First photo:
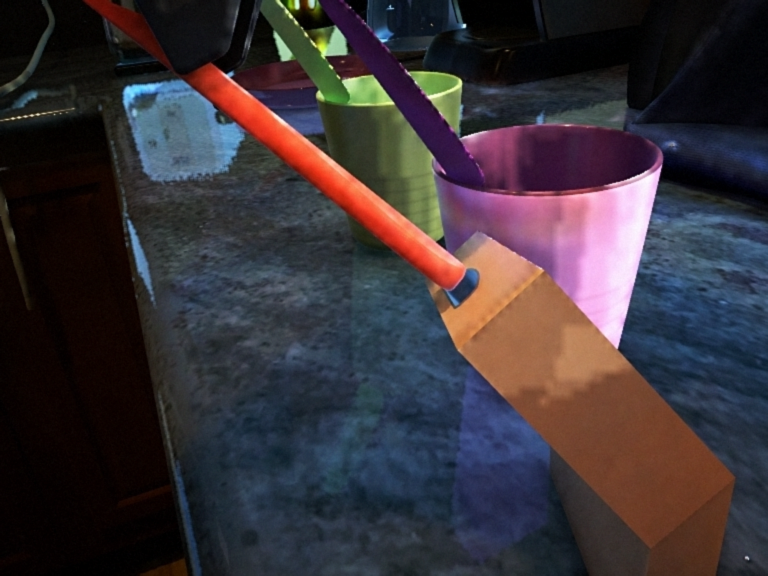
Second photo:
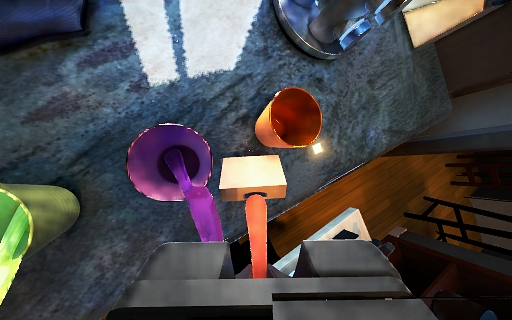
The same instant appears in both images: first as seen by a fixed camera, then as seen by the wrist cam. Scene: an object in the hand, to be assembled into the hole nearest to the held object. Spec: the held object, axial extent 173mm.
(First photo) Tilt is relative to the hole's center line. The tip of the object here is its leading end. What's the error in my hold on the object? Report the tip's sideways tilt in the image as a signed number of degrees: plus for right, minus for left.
7.7°

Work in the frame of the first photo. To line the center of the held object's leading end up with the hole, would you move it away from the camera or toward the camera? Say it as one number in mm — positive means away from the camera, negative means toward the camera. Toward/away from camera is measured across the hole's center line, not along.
0

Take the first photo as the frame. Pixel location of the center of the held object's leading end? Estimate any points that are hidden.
(459, 280)

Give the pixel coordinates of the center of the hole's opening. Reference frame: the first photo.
(462, 284)

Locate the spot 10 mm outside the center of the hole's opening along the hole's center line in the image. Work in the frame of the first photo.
(433, 253)

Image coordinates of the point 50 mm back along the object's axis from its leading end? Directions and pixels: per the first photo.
(288, 143)

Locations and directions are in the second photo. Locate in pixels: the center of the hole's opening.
(255, 194)

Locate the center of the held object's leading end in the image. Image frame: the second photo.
(255, 195)

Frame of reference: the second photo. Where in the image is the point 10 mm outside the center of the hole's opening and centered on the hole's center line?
(255, 201)

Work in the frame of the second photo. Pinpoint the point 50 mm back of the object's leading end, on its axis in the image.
(258, 241)

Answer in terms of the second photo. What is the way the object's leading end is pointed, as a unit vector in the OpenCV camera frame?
[-0.06, -0.69, 0.72]

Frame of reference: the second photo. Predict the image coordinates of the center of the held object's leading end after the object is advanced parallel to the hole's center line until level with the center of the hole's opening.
(255, 194)

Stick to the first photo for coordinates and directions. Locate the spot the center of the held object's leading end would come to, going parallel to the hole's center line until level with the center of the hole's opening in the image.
(462, 284)
